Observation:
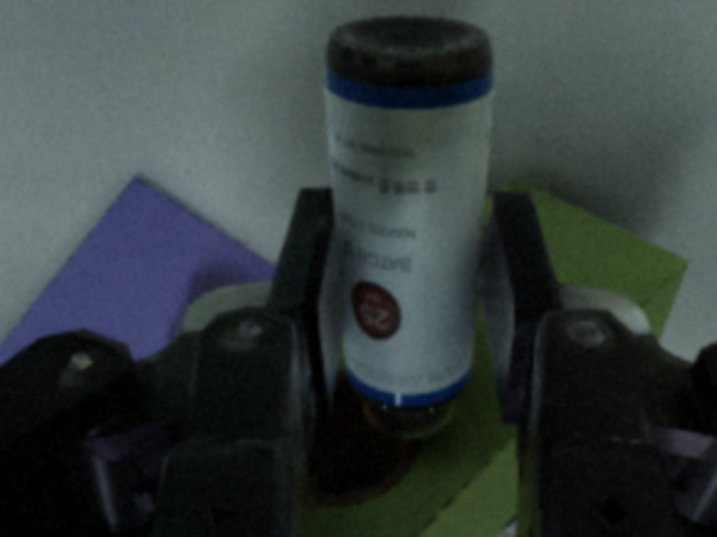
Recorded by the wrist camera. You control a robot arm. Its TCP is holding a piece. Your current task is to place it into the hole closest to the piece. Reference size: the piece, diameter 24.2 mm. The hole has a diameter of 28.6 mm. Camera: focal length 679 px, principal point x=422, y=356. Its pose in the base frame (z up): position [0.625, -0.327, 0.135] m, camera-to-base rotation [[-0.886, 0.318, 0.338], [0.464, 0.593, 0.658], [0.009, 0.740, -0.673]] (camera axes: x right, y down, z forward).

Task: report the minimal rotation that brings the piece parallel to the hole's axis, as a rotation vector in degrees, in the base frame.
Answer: [-8, 4, 1]
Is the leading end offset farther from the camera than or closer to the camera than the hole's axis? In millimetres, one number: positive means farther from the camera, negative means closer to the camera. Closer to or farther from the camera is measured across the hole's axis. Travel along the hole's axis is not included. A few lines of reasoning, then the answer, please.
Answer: Leading end at x=408, y=406, hole at x=339, y=432
Gap along the axis ≈ 4.7 mm
Pushed straight in, it lands at x=409, y=420
Its miss has a component of 5.8 px farther from the camera
Scale that way ≈ 3.92 px/mm
Offset = 5.8 / 3.92 = 1.5 mm
So: 1.5
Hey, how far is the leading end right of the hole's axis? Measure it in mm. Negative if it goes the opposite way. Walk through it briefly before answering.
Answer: Leading end at x=408, y=406, hole at x=339, y=432
Gap along the axis ≈ 4.7 mm
Pushed straight in, it lands at x=409, y=420
Its miss has a component of 70.7 px right
Scale that way ≈ 4.87 px/mm
Offset = 70.7 / 4.87 = 14.5 mm
So: 14.5
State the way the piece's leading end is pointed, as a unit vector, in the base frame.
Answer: [0.47, 0.87, 0.15]
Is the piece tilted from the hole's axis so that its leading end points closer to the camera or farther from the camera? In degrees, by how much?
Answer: Closer, 9 degrees
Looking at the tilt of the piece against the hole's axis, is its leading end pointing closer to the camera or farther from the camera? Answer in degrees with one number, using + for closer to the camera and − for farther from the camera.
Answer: 9
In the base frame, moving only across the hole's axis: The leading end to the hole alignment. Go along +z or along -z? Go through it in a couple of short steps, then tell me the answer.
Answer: Move right ≈ -14.5 mm, along [-0.88, 0.46, -0.11]
Move farther from the camera ≈ -1.5 mm, along [0.10, -0.05, -0.99]
z: -14.5 × -0.11 + -1.5 × -0.99 = 3.1 mm
So: +z
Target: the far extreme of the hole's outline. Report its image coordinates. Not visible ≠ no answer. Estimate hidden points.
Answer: x=336, y=379
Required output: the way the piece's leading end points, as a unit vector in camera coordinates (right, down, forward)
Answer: [-0.01, 0.78, 0.63]
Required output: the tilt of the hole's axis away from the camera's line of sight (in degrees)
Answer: 36 degrees
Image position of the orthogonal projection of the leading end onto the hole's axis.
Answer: x=337, y=419
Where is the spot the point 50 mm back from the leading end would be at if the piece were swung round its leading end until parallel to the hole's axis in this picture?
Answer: x=402, y=196
